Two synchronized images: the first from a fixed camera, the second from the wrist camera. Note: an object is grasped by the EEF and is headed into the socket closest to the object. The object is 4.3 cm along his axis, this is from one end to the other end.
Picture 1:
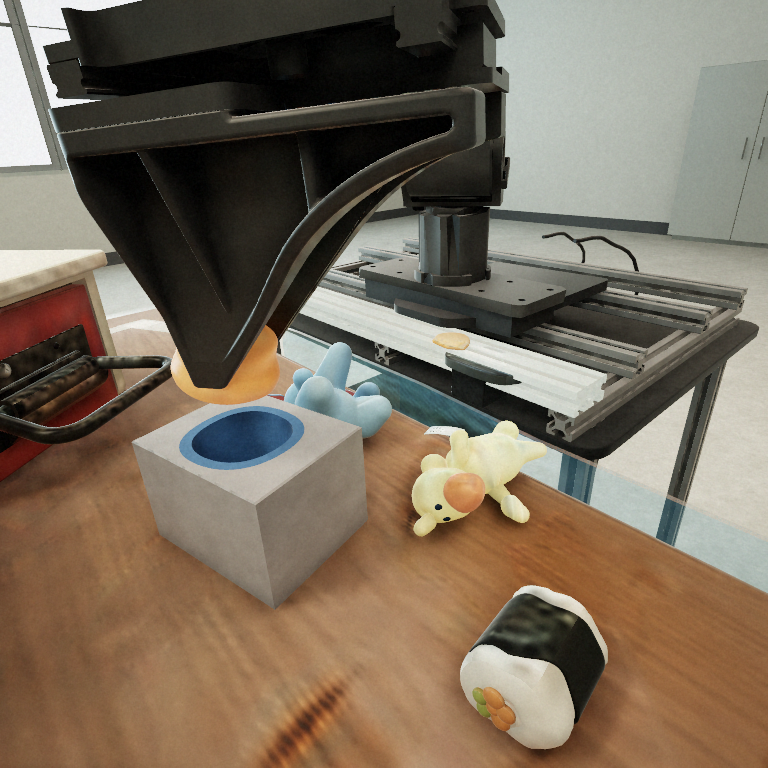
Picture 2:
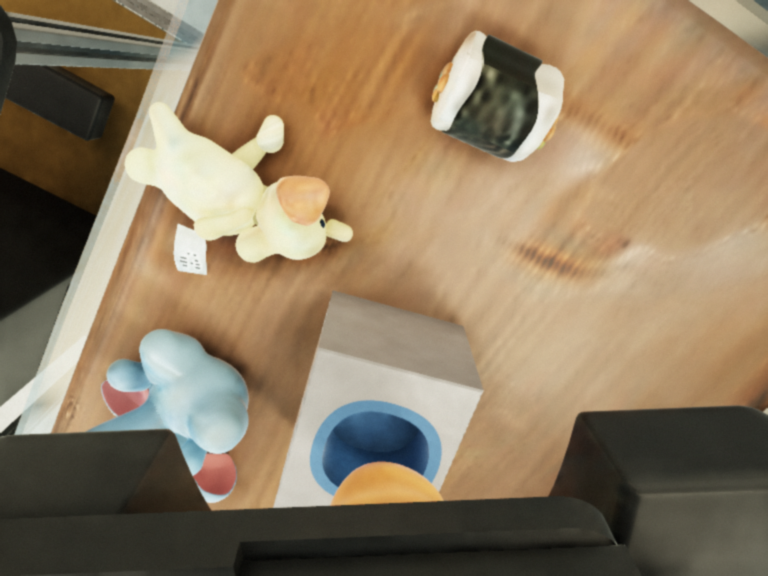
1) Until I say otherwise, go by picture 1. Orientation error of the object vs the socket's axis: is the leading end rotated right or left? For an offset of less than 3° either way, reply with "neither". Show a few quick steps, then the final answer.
Leading end at (227, 379)
10 mm back along its center line: (227, 356)
If it were straight, that would be at (222, 355)
The difference has a component of 5.0 px right
At about 2.8 px/mm, that's 5.0 / 2.8 = 1.8 mm
Its rear end leans asin(1.8 / 10) = 10° that way, so its leading end points left
Answer: left

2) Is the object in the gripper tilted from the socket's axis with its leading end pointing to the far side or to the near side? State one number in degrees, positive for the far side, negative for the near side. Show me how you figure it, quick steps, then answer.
Leading end at (227, 379)
10 mm back along its center line: (227, 356)
If it were straight, that would be at (222, 355)
The difference has a component of 1.4 px to the near side
At about 0.96 px/mm, that's 1.4 / 0.96 = 1.5 mm
Its rear end leans asin(1.5 / 10) = 9° that way, so its leading end points to the far side
Answer: +9

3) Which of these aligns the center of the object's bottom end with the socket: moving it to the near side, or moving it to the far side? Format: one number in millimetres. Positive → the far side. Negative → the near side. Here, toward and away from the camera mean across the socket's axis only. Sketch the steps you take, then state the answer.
Picture 1: leading end at (227, 379), socket at (243, 434)
Picture 2: leading end at (385, 514), socket at (375, 457)
Let g be the gap along the axis, d the offset away from picture 1's camera, and s the offset to the right in picture 1
s ≈ -2.1 mm
In picture 1 it looks 21.9 mm out along the axis: 0.87 g + 0.49 d = 21.9
In picture 2 it looks 3.8 mm across the axis (right is positive): -0.77 d - 0.64 s = 3.8
Solving: g = 27.0 mm, d = -3.2 mm
Answer: +3.2

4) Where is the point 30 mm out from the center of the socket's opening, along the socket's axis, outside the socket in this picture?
(230, 368)

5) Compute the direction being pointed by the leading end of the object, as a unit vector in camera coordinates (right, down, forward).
[-0.18, 0.85, 0.50]

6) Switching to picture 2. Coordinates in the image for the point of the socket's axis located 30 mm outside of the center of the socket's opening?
(373, 523)

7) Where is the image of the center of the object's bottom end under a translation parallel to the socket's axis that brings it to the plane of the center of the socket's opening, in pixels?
(385, 456)

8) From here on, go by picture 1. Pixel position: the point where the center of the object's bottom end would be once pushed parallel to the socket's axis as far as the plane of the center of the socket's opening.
(238, 439)

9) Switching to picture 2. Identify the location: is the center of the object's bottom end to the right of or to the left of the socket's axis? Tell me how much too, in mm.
right, 3.8 mm

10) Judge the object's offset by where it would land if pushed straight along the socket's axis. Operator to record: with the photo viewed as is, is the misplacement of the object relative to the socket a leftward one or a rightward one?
Rightward

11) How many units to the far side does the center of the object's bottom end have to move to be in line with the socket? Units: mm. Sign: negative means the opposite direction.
+0.3

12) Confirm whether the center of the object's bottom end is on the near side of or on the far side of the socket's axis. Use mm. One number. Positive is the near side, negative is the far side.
+0.3

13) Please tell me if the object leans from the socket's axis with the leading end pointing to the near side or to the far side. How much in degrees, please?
far side, 13°

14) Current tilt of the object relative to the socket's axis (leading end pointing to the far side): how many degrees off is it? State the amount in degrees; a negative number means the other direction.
+13
